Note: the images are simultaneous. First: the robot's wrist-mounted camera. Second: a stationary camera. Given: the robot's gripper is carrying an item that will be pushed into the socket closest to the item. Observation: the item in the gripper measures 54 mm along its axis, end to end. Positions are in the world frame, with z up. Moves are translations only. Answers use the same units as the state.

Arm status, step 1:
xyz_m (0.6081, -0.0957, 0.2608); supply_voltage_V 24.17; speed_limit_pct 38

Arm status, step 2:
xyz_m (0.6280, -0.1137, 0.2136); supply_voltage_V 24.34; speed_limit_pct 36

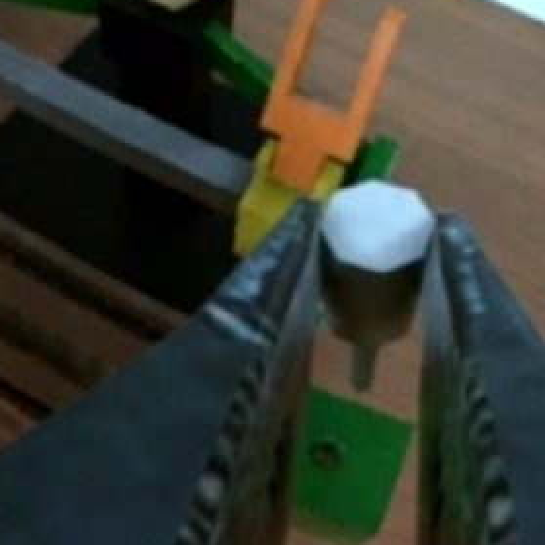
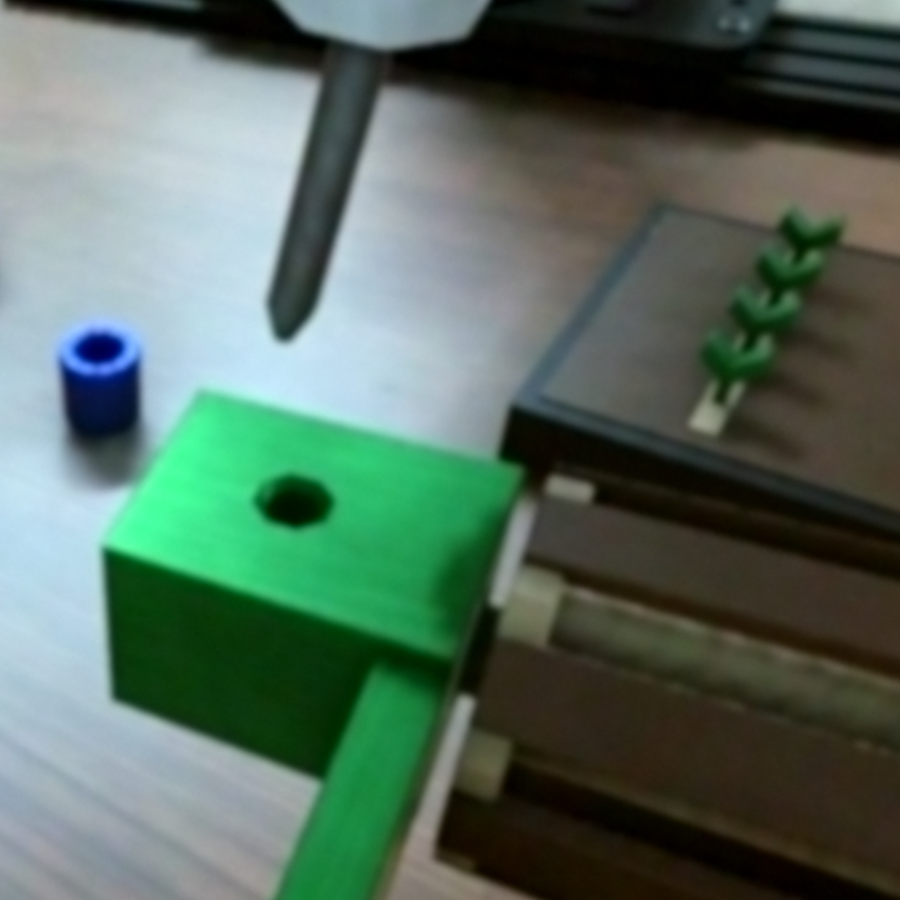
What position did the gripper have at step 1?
(0.6081, -0.0957, 0.2608)

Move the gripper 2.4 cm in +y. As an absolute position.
(0.6280, -0.0897, 0.2136)
